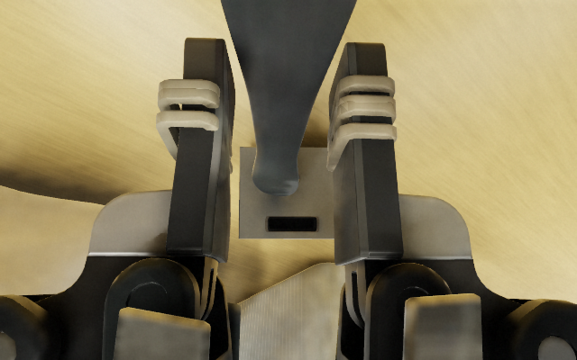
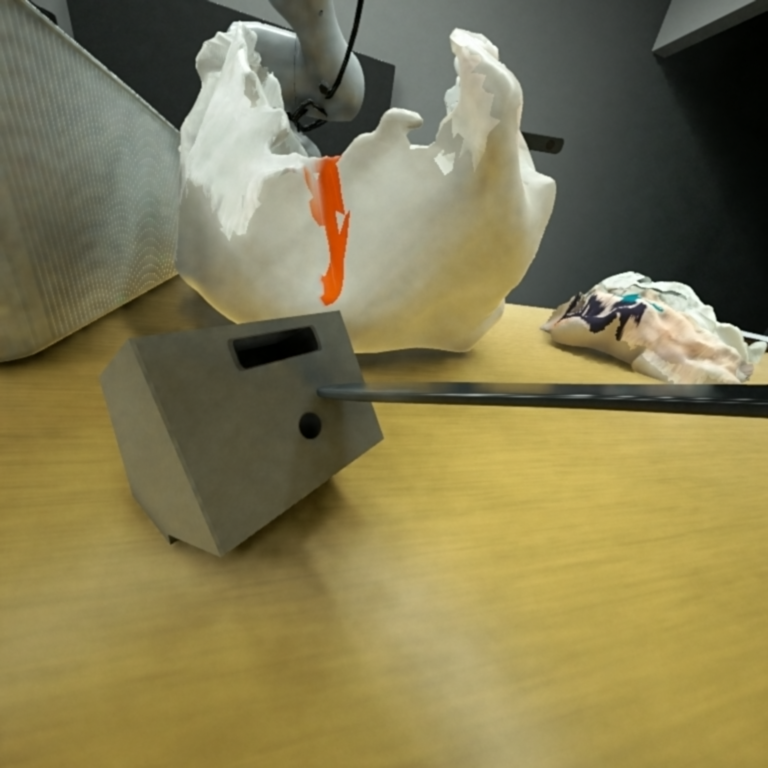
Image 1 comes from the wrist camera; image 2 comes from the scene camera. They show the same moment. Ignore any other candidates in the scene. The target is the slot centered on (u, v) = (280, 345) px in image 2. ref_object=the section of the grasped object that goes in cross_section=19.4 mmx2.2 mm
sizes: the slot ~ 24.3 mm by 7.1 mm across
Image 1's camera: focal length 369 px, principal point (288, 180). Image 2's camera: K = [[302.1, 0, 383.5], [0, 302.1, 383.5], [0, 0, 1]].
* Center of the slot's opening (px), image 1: (292, 224)
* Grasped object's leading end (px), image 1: (275, 193)
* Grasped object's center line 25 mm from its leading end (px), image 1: (275, 181)
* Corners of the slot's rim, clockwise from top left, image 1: (267, 216), (316, 217), (316, 231), (267, 231)
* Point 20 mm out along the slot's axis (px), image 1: (293, 227)
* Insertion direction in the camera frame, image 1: [-0.02, 0.06, 1.00]
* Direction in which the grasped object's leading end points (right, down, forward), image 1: [-0.05, 0.25, 0.97]
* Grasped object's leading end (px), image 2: (325, 389)
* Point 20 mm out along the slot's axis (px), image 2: (329, 321)
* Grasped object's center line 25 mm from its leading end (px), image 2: (395, 391)
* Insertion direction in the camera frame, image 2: [-0.75, 0.19, 0.63]
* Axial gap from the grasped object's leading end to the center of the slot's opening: 1 mm
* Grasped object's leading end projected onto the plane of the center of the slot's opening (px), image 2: (323, 389)
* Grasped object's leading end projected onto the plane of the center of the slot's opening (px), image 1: (275, 193)
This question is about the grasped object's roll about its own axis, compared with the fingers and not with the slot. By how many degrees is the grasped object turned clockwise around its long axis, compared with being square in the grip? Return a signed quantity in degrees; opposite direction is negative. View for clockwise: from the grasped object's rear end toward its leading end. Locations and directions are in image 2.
9
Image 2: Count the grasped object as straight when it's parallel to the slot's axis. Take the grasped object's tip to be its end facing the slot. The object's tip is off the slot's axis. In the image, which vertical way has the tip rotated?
Up
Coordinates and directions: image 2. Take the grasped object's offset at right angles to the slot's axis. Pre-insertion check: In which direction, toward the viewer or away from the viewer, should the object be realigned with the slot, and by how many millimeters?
Toward the viewer, 8 mm
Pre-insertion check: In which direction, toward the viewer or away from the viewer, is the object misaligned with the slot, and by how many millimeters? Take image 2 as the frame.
Away from the viewer, 8 mm
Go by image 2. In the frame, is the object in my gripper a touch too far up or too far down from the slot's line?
down
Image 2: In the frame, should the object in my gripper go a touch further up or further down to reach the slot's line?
up
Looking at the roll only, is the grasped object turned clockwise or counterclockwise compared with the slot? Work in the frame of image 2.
Clockwise
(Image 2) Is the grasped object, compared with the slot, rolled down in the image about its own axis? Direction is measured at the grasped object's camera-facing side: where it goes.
No
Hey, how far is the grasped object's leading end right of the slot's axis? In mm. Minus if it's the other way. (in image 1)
-8
